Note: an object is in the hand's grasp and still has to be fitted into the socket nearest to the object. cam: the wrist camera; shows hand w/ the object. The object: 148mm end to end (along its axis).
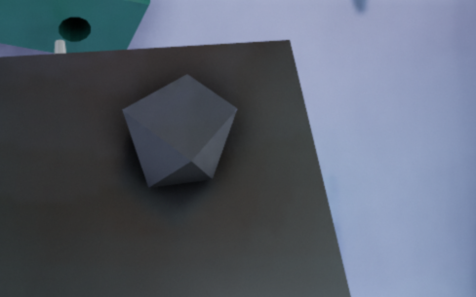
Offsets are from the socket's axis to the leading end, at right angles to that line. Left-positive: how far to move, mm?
-3 mm
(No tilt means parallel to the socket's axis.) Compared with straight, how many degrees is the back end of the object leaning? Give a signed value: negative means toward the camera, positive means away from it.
+13°
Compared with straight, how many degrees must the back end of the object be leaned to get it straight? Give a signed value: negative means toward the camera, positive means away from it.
-13°
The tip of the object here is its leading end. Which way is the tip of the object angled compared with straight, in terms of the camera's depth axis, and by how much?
Toward the camera, 13°
